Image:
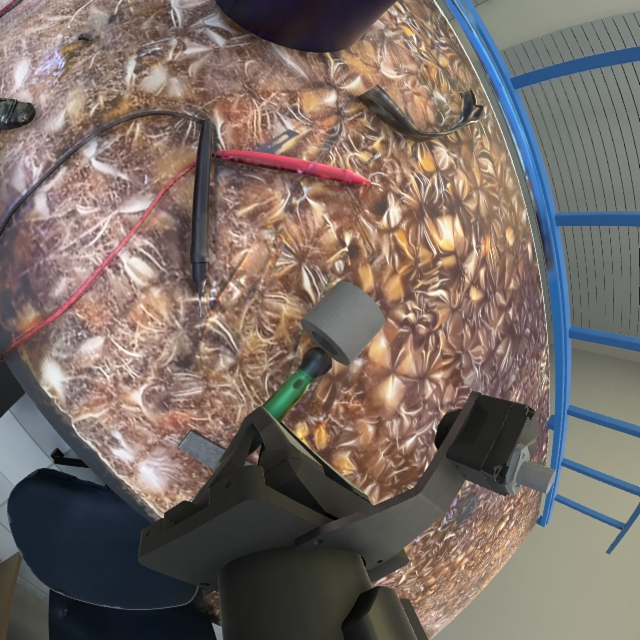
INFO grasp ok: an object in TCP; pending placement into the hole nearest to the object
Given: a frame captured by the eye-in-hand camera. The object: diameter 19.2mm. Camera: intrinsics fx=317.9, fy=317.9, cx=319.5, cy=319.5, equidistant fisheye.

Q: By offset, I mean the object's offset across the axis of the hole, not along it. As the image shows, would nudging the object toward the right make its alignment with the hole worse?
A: Yes

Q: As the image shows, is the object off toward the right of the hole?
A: Yes

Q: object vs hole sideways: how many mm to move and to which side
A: 4.2 mm, left

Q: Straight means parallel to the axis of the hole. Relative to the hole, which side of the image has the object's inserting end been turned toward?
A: Left
